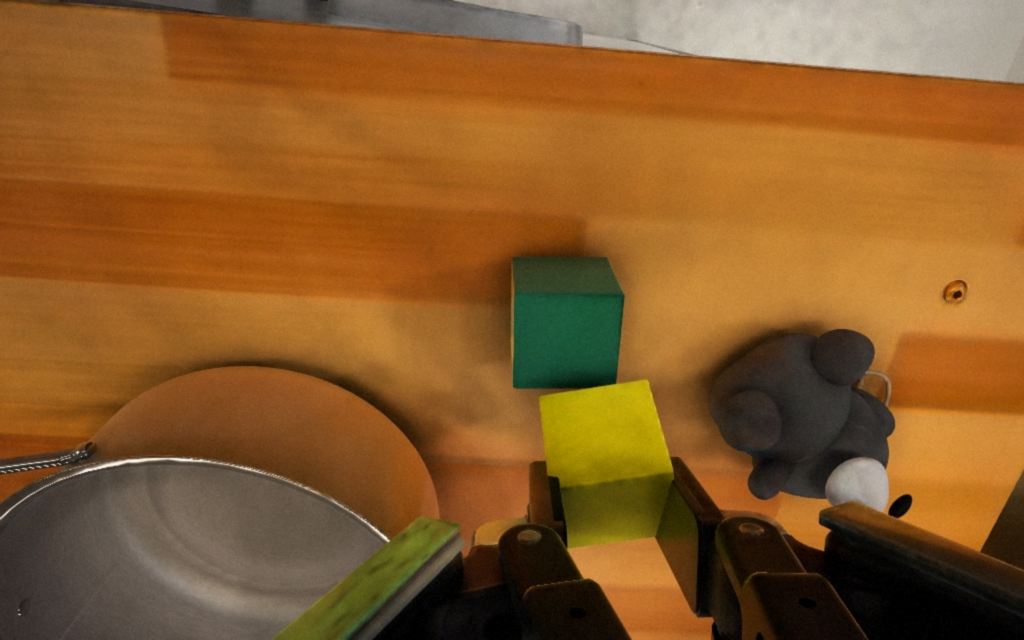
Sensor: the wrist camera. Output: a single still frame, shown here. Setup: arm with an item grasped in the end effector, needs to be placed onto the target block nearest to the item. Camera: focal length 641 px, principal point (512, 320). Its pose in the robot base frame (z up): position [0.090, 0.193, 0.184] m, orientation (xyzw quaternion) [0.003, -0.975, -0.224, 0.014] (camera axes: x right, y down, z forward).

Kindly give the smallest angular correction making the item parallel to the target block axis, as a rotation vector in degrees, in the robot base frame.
[16, 2, 0]
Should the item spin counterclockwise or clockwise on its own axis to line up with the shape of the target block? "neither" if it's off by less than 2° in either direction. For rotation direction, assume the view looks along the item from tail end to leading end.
Clockwise
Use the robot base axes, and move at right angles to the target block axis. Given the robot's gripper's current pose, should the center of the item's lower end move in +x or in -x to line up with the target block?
+x
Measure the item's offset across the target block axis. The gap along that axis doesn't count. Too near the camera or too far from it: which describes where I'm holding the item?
Too far from it.
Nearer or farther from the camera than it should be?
farther
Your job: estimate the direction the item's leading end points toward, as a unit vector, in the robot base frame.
[0.03, -0.28, -0.96]
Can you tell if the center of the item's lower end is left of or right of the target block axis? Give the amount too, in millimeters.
Right, 3.2 mm
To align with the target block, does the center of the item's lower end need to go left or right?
Left
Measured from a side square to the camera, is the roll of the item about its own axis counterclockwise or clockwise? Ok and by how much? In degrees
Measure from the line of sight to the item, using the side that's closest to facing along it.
Clockwise, 2°
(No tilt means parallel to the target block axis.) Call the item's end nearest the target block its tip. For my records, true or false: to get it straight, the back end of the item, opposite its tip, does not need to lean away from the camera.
True
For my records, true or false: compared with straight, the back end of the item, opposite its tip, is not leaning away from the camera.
False
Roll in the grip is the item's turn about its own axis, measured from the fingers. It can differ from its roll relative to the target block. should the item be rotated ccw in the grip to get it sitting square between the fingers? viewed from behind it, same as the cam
no
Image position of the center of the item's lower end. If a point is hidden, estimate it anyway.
(597, 420)
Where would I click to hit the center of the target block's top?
(567, 343)
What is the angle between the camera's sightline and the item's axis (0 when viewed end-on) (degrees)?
52°
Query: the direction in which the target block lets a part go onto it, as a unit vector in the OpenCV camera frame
[-0.03, -0.44, 0.90]
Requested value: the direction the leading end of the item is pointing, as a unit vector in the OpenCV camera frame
[-0.05, -0.67, 0.74]
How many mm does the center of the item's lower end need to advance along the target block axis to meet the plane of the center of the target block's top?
5.8 mm
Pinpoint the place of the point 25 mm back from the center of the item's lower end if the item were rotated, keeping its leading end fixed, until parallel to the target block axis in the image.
(612, 479)
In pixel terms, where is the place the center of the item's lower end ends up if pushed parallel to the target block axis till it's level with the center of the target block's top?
(594, 408)
